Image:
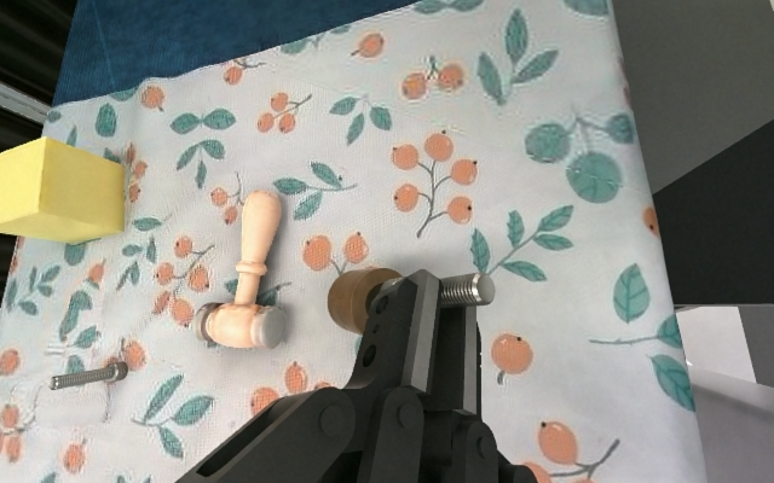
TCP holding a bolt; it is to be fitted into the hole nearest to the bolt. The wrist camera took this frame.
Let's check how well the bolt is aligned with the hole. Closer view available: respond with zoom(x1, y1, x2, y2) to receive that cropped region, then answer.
zoom(240, 130, 510, 400)
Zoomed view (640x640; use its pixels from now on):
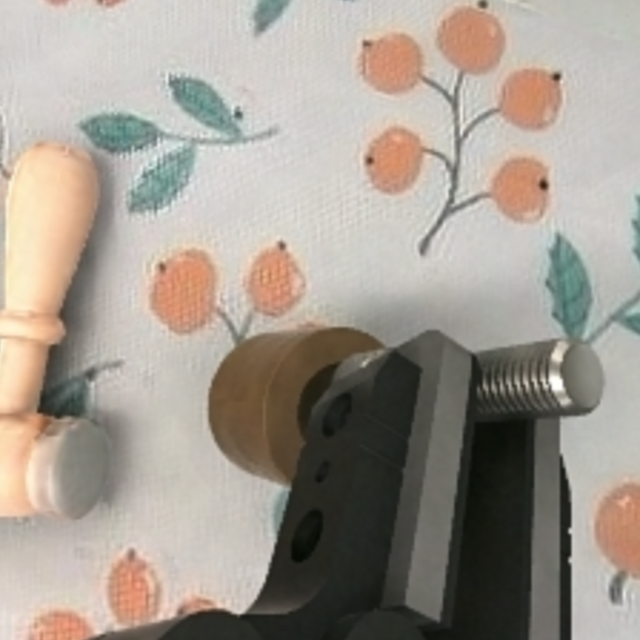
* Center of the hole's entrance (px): (342, 412)
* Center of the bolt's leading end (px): (364, 398)
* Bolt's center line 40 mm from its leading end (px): (526, 381)
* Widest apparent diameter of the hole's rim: 102 px
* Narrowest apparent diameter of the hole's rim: 87 px
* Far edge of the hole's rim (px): (384, 417)
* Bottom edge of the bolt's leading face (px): (362, 445)
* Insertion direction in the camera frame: [-0.48, 0.11, 0.87]
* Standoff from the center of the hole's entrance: 2.39 cm
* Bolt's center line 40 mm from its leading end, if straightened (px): (518, 413)
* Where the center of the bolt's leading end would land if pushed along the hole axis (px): (305, 392)
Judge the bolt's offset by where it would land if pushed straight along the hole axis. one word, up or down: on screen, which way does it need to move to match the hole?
down
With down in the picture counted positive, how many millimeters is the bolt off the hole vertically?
-3.1 mm
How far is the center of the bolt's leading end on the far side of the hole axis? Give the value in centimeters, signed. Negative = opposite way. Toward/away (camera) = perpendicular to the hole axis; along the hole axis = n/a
-0.90
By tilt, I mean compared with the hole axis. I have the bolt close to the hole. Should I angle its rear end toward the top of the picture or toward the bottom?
Bottom
